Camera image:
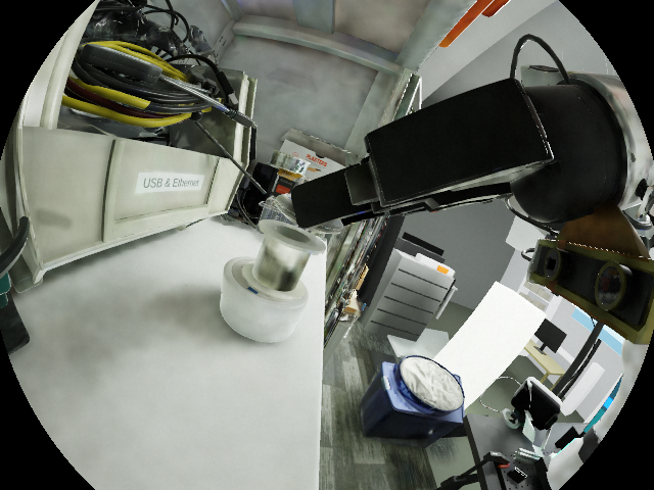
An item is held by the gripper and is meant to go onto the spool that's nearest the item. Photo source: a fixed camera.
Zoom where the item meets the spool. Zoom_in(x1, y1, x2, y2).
zoom_in(210, 170, 360, 320)
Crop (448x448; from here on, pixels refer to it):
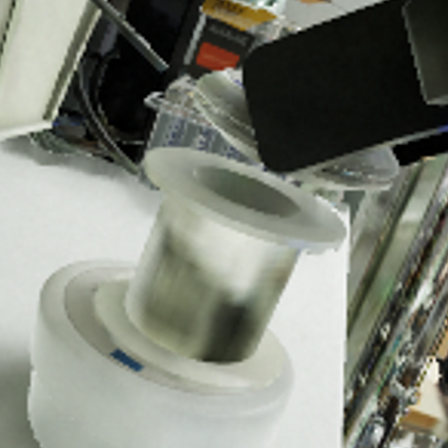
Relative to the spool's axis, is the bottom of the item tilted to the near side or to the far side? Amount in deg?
far side, 3 degrees
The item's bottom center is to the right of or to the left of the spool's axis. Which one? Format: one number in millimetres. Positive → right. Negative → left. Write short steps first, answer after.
Bottom at (284, 157), spool at (246, 189)
Gap along the axis ≈ 7.7 mm
Pushed straight on, it lands at (271, 192)
Its miss has a component of 24.1 px right
Scale that way ≈ 5.02 px/mm
Offset = 24.1 / 5.02 = 4.8 mm
Answer: 4.8
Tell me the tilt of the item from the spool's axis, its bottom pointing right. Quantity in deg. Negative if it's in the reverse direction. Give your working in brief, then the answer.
Bottom at (284, 157)
10 mm back along its center line: (305, 112)
If it were straight, that would be at (303, 111)
The difference has a component of 2.5 px right
At about 5.06 px/mm, that's 2.5 / 5.06 = 0.5 mm
Its rear end leans asin(0.5 / 10) = 3° that way, so its bottom points left
Answer: -3
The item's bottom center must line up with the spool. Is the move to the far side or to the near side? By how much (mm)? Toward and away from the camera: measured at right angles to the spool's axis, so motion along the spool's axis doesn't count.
Hard to tell from this view: probably between 9.0 mm to the near side and 2.0 mm to the far side. A closer look or another angle would help.
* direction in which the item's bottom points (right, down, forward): [-0.43, 0.86, 0.27]
